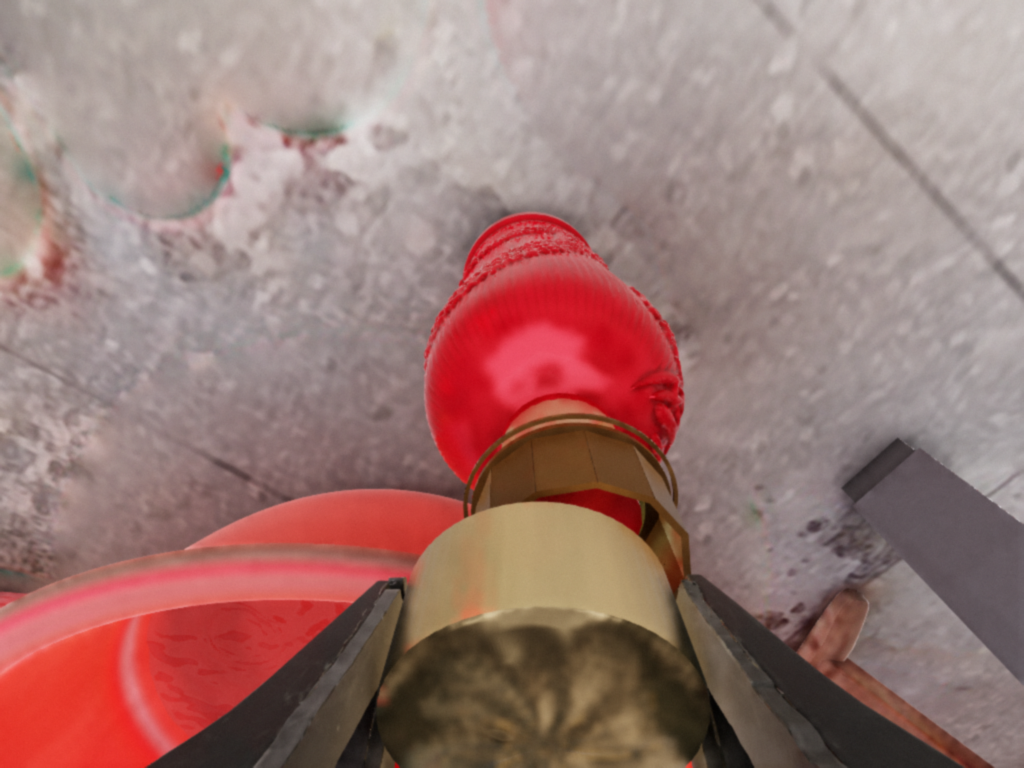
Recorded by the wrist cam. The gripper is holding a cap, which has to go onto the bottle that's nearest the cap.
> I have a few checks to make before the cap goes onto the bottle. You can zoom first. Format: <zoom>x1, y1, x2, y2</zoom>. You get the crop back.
<zoom>350, 288, 830, 768</zoom>
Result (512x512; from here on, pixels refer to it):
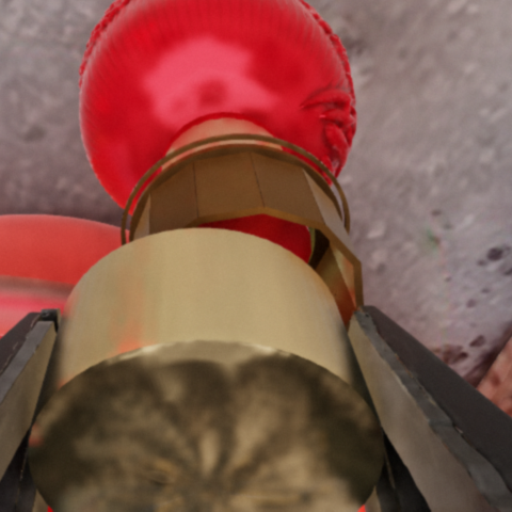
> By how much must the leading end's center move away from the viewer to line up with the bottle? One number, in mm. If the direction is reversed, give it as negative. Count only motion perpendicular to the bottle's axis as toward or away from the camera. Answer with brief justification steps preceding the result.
Leading end at (199, 338), bottle at (248, 304)
Gap along the axis ≈ 5.3 mm
Pushed straight on, it lands at (198, 314)
Its miss has a component of 5.0 px away from the viewer
Scale that way ≈ 4.2 px/mm
Offset = 5.0 / 4.2 = 1.2 mm
Final answer: -1.2
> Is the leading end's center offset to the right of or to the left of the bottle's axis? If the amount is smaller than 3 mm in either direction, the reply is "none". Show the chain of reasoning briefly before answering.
Leading end at (199, 338), bottle at (248, 304)
Gap along the axis ≈ 5.3 mm
Pushed straight on, it lands at (198, 314)
Its miss has a component of 50.9 px to the left
Scale that way ≈ 5.6 px/mm
Offset = 50.9 / 5.6 = 9.1 mm
Final answer: Left
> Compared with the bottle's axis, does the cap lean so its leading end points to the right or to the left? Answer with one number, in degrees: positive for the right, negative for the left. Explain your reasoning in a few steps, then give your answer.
Leading end at (199, 338)
20 mm back along its center line: (204, 454)
If it were straight, that would be at (207, 453)
The difference has a component of 3.3 px to the left
At about 7.19 px/mm, that's 3.3 / 7.19 = 0.5 mm
Its tail end leans asin(0.5 / 20) = 1° that way, so its leading end points to the right
Final answer: 1
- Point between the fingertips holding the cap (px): (201, 339)
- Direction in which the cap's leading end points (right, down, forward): [0.01, -0.42, 0.91]
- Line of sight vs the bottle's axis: 45°
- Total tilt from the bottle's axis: 1°
